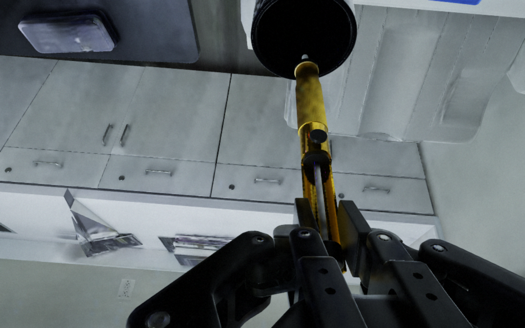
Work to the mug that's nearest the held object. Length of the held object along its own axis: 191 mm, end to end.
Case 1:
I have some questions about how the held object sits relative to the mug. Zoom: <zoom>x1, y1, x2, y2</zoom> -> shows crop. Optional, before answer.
<zoom>220, 0, 390, 170</zoom>
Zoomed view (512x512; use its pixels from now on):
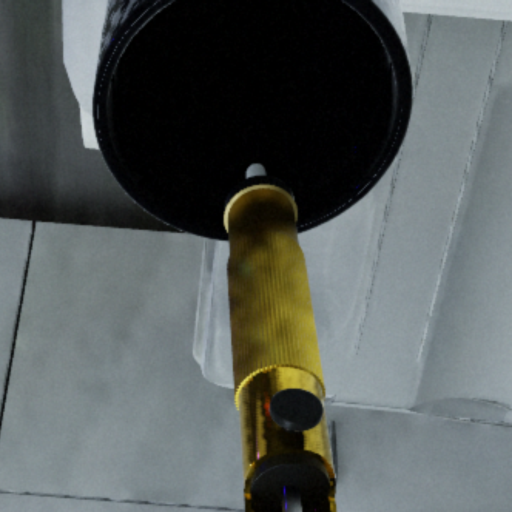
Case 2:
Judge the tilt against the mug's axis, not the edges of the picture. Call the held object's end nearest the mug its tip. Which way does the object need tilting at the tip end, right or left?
Right
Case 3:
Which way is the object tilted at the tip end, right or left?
Left
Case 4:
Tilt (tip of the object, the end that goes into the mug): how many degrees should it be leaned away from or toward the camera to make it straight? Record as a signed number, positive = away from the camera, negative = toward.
-8°
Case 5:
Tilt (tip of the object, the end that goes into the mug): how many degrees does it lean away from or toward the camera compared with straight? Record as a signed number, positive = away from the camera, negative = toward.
8°
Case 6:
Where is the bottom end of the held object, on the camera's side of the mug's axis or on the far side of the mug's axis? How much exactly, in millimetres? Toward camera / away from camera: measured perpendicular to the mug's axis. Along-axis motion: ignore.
14.9 mm to the far side
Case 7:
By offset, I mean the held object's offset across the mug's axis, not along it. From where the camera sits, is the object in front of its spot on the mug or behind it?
behind
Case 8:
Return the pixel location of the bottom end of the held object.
(255, 171)
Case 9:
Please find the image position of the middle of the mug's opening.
(248, 123)
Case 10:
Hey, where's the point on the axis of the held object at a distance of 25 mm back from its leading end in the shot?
(261, 220)
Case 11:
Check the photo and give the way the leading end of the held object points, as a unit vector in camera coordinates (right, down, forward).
[0.03, -0.75, 0.66]
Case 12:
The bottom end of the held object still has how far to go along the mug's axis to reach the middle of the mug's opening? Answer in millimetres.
1.6 mm
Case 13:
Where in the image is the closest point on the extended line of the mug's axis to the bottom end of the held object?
(248, 126)
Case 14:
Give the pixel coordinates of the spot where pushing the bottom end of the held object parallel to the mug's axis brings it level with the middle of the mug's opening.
(255, 168)
